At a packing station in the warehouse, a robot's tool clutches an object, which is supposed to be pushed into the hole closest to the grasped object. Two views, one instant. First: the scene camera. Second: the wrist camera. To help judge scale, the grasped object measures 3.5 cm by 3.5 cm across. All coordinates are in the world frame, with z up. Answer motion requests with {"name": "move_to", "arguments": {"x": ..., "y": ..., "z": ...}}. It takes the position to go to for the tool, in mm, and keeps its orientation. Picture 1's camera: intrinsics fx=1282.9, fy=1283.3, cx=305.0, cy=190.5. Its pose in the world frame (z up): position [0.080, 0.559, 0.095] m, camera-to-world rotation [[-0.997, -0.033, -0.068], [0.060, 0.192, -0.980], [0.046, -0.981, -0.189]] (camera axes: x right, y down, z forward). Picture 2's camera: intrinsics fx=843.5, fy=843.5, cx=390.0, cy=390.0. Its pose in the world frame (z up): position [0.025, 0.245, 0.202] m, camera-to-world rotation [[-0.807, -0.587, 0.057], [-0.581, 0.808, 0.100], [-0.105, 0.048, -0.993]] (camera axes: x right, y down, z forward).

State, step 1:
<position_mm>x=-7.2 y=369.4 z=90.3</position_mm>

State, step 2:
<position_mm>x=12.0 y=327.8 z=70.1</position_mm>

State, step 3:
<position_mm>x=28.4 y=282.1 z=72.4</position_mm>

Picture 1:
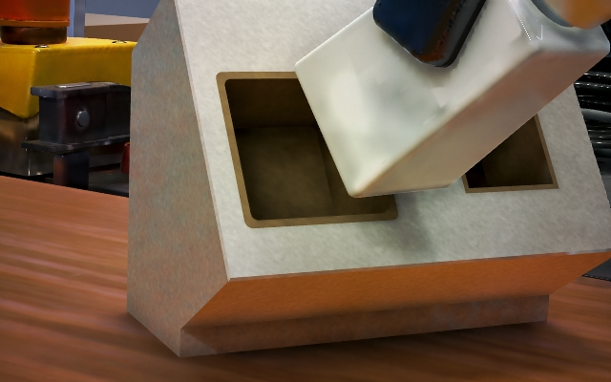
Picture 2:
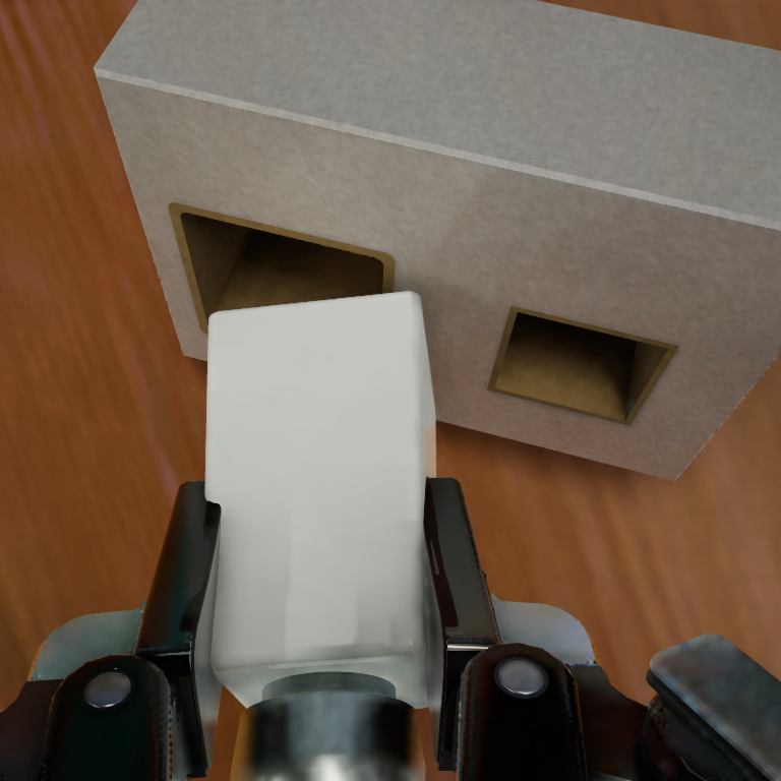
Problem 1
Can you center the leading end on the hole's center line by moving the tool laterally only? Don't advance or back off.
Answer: {"name": "move_to", "arguments": {"x": 39.4, "y": 286.1, "z": 73.0}}
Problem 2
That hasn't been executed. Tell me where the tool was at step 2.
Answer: x=12.0 y=327.8 z=70.1
